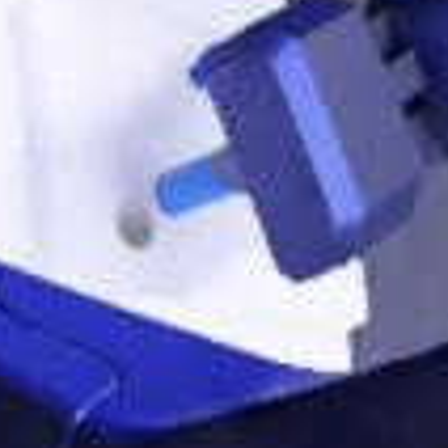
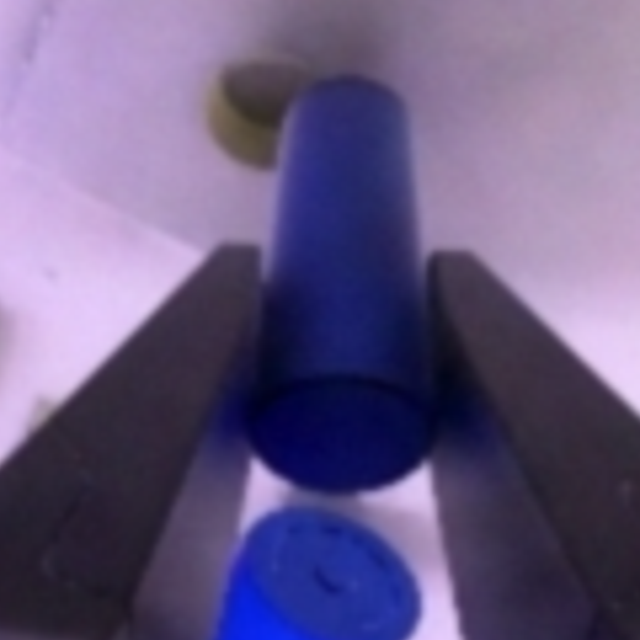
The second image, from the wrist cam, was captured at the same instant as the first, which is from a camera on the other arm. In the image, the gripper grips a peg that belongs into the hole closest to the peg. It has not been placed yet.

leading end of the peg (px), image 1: [170, 194]
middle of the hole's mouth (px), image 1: [135, 224]
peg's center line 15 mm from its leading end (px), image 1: [202, 181]
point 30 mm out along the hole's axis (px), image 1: [193, 185]
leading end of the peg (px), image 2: [348, 130]
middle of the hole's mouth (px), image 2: [268, 111]
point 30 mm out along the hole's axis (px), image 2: [249, 217]
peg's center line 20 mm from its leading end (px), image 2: [346, 231]
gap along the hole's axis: 10.5 mm
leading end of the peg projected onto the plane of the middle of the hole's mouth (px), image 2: [348, 98]
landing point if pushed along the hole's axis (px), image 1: [150, 207]
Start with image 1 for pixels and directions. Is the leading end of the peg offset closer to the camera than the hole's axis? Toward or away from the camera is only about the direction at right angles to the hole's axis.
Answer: no
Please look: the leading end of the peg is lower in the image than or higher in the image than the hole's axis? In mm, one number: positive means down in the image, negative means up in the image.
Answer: -1.8
